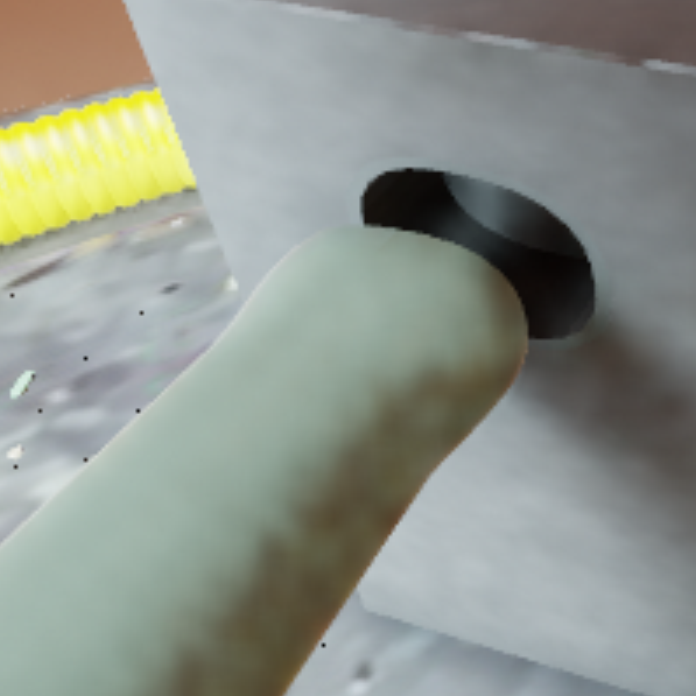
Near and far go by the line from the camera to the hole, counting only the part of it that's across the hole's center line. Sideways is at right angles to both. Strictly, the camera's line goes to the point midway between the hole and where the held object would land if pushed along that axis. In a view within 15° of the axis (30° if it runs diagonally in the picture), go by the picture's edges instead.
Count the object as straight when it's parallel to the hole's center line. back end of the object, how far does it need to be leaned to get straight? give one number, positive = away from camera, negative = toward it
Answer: +7°
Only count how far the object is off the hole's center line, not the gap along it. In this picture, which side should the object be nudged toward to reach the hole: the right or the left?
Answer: It should be nudged toward the right.
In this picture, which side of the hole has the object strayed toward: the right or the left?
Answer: It has strayed toward the left.
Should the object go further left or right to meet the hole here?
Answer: right
